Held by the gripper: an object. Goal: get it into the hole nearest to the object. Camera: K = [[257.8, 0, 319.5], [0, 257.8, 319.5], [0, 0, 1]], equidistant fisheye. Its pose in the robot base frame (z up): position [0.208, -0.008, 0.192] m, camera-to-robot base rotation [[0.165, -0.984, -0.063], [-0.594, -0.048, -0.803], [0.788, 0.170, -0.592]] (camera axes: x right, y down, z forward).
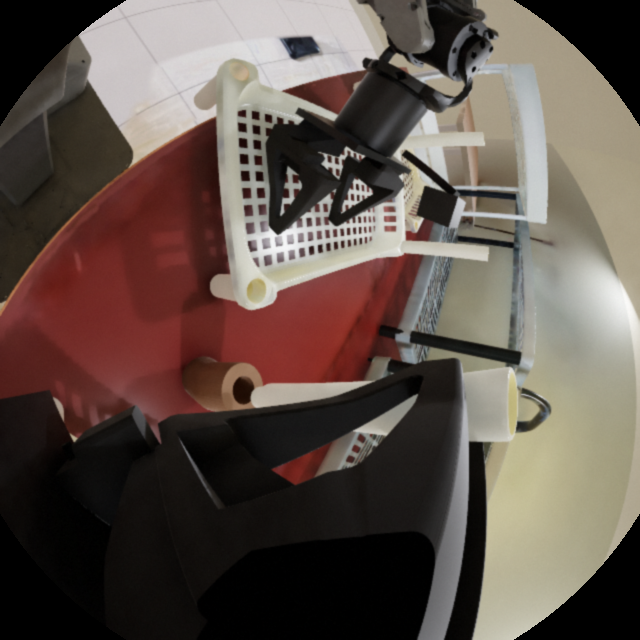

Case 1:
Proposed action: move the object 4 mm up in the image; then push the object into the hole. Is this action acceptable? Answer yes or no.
No. Swing the object's rear end 19° away from the camera, pivoting on its leading end. Then make that move, and slide it straight in.

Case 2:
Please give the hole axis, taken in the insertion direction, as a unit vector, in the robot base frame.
[-0.28, 0.07, -0.96]

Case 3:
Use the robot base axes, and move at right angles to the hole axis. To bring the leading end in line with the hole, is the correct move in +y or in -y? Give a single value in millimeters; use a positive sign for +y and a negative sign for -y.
-1

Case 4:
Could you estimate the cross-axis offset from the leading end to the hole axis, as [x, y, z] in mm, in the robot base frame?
[3.3, -1.3, -1.1]

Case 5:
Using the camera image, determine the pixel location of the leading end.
[260, 397]

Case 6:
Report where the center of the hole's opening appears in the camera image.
[243, 390]

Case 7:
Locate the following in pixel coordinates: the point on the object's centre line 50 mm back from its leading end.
[305, 402]

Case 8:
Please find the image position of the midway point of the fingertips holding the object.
[451, 392]

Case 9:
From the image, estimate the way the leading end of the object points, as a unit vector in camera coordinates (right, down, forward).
[-0.63, 0.20, 0.75]

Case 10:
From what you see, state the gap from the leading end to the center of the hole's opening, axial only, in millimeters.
18 mm

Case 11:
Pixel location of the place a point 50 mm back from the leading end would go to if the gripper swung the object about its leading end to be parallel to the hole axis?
[326, 404]

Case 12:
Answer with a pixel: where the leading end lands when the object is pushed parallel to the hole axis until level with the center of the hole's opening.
[242, 395]
